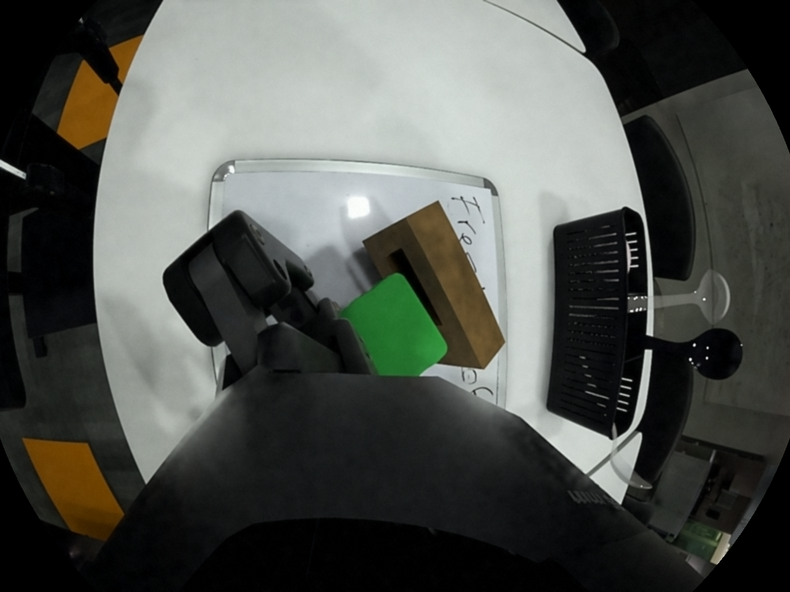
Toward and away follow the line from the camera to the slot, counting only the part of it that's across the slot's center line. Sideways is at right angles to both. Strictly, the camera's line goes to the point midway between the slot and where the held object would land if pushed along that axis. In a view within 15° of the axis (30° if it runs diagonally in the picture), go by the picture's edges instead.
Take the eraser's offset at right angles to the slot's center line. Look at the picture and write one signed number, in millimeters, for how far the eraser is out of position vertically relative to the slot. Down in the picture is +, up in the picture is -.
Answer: +13 mm

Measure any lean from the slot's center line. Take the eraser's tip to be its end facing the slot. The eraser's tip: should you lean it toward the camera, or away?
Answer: away

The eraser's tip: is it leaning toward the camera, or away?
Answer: toward

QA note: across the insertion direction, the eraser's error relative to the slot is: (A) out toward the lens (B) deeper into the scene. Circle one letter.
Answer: A
